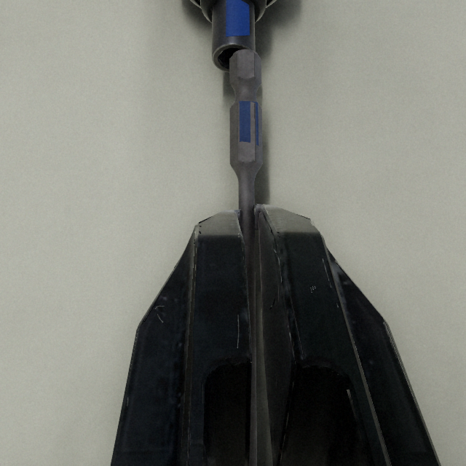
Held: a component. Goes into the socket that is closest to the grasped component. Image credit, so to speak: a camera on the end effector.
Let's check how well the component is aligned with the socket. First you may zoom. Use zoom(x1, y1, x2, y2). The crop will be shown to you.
zoom(100, 0, 330, 230)
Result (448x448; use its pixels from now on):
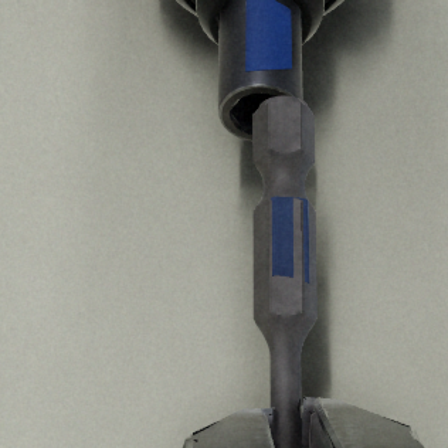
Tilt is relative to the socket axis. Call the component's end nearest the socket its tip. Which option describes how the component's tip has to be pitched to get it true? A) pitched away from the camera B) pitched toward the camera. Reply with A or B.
A
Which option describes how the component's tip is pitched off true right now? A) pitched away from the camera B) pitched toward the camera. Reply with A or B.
B
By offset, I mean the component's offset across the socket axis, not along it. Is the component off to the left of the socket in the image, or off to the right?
It's off to the right.
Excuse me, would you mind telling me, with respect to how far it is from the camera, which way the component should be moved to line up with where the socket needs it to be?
Farther from the camera
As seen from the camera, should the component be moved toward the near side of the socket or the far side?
far
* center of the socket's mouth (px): (260, 115)
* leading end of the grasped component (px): (283, 107)
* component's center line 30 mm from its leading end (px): (285, 360)
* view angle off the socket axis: 50 degrees
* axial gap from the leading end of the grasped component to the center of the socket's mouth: 3.2 mm
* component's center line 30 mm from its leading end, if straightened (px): (286, 338)
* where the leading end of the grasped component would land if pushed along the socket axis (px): (283, 85)
